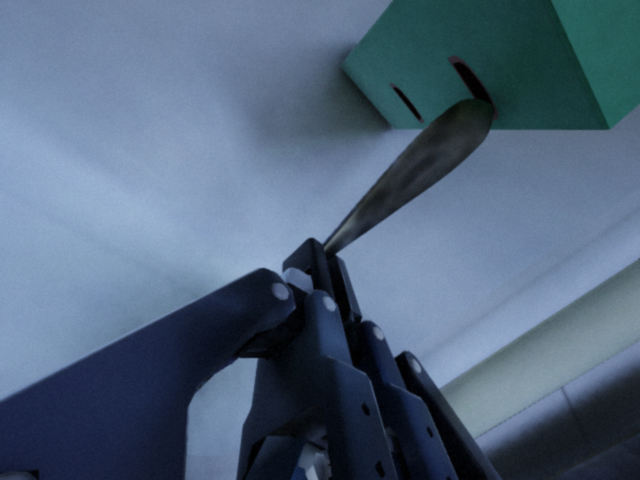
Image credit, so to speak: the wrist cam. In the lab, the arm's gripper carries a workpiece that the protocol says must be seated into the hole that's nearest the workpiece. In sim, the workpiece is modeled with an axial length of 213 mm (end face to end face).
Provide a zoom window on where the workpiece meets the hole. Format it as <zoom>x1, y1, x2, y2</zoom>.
<zoom>340, 0, 630, 290</zoom>
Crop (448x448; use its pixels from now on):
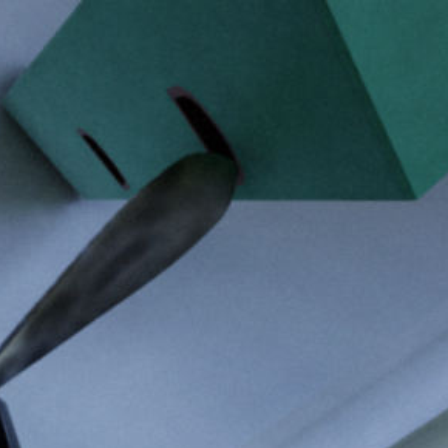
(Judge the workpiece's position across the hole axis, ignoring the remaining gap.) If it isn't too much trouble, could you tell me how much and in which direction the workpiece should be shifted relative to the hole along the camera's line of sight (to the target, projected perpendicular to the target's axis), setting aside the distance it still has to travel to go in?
2.1 mm away from the camera
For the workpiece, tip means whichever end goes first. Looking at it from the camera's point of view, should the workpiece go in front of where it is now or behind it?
behind
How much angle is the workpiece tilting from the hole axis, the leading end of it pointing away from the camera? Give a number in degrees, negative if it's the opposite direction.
-4
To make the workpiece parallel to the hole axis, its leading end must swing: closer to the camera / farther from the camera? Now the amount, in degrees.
4° farther
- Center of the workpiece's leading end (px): x=233, y=163
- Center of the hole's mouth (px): x=211, y=137
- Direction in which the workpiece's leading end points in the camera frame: [0.71, -0.64, -0.30]
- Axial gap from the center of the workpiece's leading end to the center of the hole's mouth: 0.0021 m
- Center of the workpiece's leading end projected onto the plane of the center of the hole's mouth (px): x=240, y=156
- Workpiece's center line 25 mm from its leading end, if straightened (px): x=151, y=244
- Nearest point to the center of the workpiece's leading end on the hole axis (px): x=204, y=144
